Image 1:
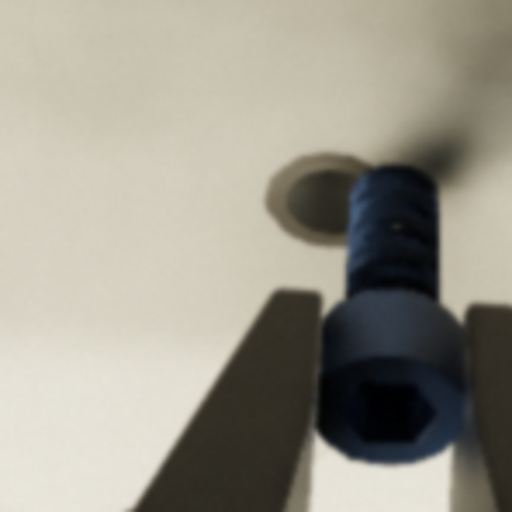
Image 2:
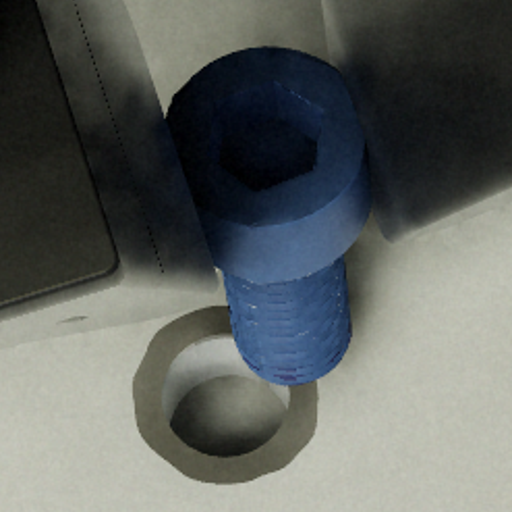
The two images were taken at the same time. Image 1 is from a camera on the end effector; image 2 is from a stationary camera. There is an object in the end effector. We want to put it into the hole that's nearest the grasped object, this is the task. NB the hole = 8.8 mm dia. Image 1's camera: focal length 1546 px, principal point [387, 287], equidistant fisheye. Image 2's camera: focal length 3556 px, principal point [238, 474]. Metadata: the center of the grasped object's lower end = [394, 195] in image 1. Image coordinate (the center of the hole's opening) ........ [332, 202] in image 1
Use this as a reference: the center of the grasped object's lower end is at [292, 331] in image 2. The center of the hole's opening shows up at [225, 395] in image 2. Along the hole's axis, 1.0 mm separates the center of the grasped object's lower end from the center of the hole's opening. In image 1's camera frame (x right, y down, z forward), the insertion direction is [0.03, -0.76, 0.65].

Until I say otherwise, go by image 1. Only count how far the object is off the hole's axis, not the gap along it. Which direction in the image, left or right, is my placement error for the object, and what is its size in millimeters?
Right, 5.8 mm

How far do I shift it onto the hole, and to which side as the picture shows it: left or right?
5.8 mm to the left

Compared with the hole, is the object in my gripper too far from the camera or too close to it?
It's too close to the camera.

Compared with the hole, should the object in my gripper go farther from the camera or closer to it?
It should go farther from the camera.
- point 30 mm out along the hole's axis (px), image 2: [207, 255]
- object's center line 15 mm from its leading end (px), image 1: [392, 302]
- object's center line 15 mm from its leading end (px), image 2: [278, 232]
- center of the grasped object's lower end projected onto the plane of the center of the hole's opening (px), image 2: [292, 335]
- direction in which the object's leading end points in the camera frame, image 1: [0.02, -0.66, 0.75]
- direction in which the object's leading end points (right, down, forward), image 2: [0.07, 0.39, 0.92]

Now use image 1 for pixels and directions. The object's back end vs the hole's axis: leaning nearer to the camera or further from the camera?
nearer
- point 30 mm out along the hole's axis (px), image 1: [312, 467]
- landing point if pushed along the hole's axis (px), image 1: [395, 187]
